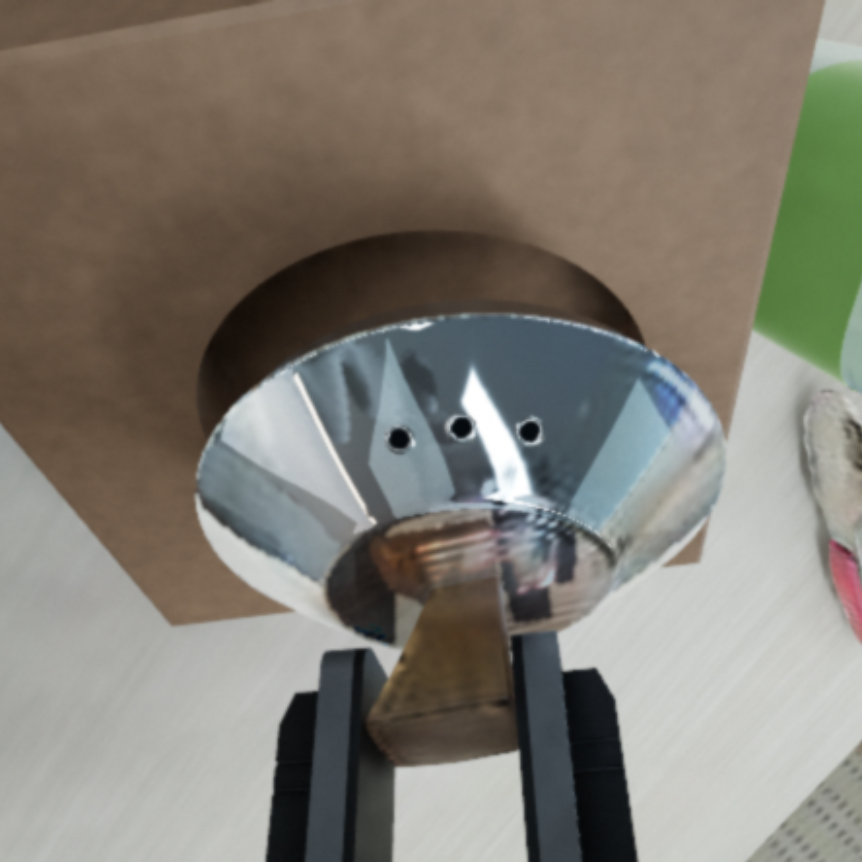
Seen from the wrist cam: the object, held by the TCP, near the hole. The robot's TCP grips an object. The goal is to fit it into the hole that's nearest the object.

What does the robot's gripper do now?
Shift the object 4.7 mm left and 12.7 mm away from the camera. Then push it straight in.

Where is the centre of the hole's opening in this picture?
[425, 417]

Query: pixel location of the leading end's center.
[457, 474]

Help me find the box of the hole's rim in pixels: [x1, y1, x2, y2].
[197, 230, 650, 540]

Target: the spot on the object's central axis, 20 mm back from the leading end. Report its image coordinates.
[468, 583]

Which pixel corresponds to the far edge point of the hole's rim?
[437, 539]

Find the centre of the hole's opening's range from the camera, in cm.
16.6 cm

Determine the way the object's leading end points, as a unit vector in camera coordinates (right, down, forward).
[-0.06, -0.84, 0.53]

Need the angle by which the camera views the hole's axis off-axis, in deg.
49.0

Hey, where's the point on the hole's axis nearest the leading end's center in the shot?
[432, 522]

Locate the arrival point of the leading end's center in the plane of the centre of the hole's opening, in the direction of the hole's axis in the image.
[447, 366]
